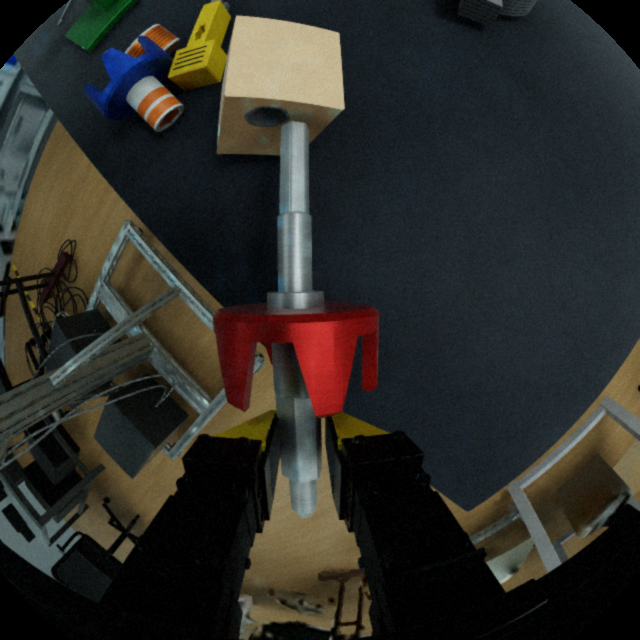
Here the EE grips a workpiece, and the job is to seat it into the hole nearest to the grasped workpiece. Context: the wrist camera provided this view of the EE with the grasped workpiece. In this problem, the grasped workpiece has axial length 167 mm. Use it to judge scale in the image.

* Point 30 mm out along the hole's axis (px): (266, 186)
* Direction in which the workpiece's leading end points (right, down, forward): [-0.01, -0.99, -0.13]
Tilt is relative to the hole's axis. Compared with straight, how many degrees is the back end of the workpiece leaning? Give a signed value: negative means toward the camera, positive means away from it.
-5°
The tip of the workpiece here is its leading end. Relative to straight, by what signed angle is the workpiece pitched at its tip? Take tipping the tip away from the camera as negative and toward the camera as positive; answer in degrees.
-5°
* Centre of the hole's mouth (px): (267, 117)
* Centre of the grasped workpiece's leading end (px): (295, 126)
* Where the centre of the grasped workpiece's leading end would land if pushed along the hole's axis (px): (294, 116)
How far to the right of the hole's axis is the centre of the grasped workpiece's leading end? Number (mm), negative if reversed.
10.8
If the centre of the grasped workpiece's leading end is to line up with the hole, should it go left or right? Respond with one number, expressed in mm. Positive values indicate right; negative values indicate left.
-10.8
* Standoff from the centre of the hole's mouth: 5.0 mm
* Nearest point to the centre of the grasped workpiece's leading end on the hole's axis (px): (266, 127)
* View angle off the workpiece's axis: 58 deg
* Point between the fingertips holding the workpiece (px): (300, 420)
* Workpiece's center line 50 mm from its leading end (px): (294, 249)
